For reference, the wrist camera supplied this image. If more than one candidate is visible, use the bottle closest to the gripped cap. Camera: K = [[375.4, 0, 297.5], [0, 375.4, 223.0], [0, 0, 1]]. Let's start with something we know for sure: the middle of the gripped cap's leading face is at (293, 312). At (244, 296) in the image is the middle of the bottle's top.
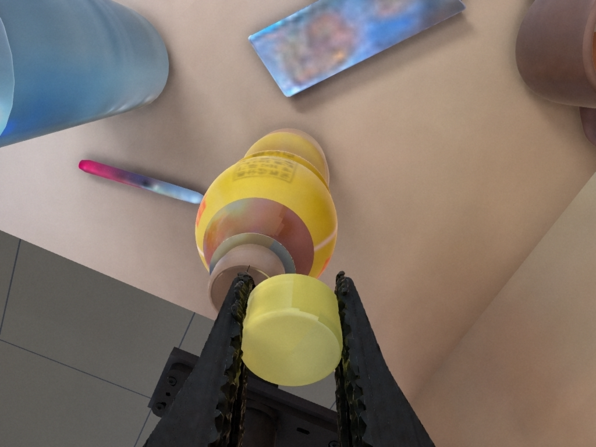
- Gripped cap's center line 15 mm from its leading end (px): (290, 347)
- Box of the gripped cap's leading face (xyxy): [245, 272, 341, 347]
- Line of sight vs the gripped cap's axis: 41°
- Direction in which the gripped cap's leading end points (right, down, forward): [0.04, -0.46, 0.89]
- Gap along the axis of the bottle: 7.1 mm
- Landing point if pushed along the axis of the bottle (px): (294, 300)
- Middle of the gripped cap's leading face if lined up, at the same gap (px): (240, 308)
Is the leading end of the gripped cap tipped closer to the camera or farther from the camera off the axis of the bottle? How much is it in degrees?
Closer, 6°
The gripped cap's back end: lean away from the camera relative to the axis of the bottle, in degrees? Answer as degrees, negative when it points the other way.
6
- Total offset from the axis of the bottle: 16.9 mm
